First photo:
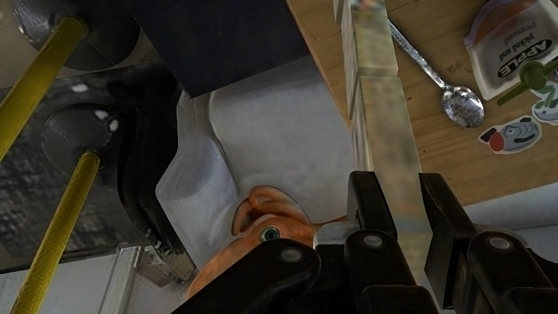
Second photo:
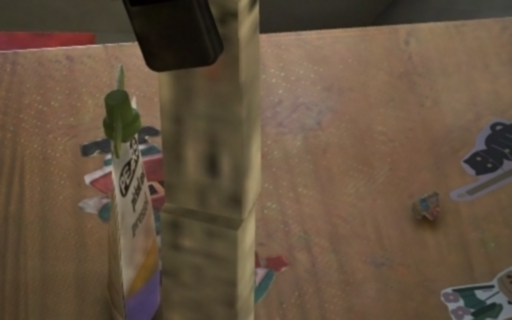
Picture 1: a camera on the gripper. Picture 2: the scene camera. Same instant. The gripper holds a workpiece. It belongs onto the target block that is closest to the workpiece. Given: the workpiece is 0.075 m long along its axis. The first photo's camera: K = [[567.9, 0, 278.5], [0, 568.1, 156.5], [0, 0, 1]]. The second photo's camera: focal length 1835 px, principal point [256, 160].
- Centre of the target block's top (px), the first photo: [372, 95]
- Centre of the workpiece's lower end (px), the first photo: [374, 104]
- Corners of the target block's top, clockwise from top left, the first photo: [357, 66], [399, 68], [386, 123], [348, 120]
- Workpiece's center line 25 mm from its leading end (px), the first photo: [381, 146]
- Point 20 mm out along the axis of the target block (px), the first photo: [377, 128]
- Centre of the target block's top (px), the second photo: [207, 205]
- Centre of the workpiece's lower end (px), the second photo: [213, 197]
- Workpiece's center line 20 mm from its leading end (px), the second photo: [210, 142]
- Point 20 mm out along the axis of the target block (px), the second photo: [206, 152]
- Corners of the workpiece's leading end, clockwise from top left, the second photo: [183, 173], [262, 190], [244, 221], [164, 204]
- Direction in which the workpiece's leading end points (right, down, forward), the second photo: [0.02, 0.79, 0.61]
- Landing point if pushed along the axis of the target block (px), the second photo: [213, 205]
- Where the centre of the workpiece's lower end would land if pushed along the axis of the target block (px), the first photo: [373, 99]

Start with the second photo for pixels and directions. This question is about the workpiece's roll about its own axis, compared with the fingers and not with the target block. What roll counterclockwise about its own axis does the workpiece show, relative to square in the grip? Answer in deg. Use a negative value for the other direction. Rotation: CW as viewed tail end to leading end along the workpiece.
0

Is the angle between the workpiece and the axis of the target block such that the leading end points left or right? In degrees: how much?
1° right

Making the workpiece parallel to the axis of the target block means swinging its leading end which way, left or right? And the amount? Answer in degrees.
1° left

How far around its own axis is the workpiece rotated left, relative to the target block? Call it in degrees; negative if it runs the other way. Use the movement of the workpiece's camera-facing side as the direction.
-1

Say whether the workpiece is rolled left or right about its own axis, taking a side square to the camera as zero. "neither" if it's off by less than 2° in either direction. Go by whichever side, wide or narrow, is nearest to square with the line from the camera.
Left
